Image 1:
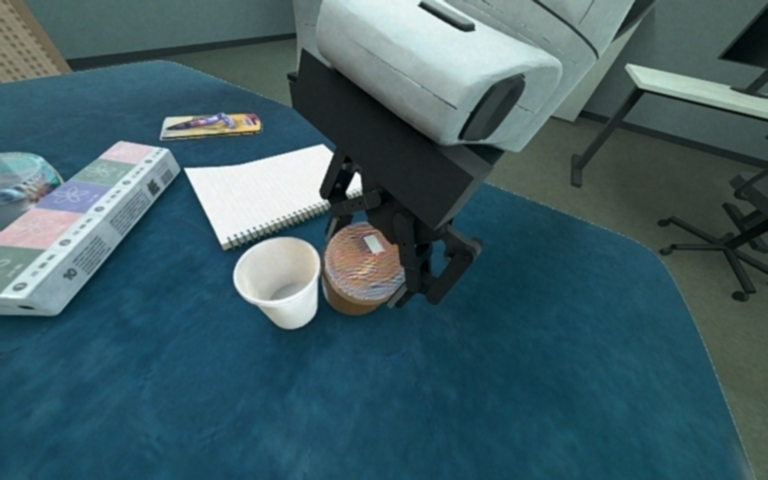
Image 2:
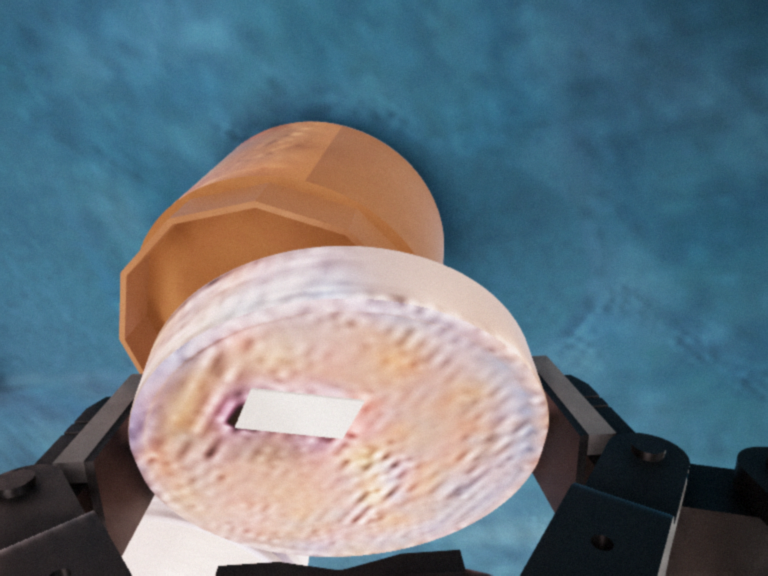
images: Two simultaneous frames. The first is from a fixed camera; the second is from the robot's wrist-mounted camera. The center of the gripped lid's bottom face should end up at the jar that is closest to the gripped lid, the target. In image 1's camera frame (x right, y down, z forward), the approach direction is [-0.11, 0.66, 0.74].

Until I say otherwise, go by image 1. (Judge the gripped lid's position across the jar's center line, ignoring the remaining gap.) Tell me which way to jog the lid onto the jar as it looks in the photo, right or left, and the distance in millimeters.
Left, 11.3 millimeters
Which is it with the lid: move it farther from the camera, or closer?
Move it farther from the camera, 16.0 mm.
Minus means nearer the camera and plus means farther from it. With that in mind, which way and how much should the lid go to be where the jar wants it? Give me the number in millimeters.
+16.0 mm
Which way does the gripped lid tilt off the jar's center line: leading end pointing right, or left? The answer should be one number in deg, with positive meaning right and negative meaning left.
-3.0
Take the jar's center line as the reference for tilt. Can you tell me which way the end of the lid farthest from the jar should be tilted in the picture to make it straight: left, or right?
Left
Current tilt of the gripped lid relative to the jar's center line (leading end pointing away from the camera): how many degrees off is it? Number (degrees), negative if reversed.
11.9
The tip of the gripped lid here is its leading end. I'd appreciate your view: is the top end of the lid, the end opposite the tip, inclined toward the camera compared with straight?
Yes
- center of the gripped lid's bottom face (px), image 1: [367, 263]
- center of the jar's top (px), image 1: [357, 256]
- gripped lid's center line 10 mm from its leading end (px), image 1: [368, 259]
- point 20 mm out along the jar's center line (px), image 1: [357, 244]
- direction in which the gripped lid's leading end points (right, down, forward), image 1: [-0.16, 0.49, 0.86]
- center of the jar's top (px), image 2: [272, 352]
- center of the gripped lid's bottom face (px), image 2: [344, 400]
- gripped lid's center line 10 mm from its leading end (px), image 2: [344, 437]
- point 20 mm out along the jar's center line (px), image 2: [244, 411]
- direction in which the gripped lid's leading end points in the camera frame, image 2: [-0.07, -0.61, 0.79]
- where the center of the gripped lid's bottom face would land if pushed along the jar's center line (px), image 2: [351, 371]
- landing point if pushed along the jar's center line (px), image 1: [366, 269]
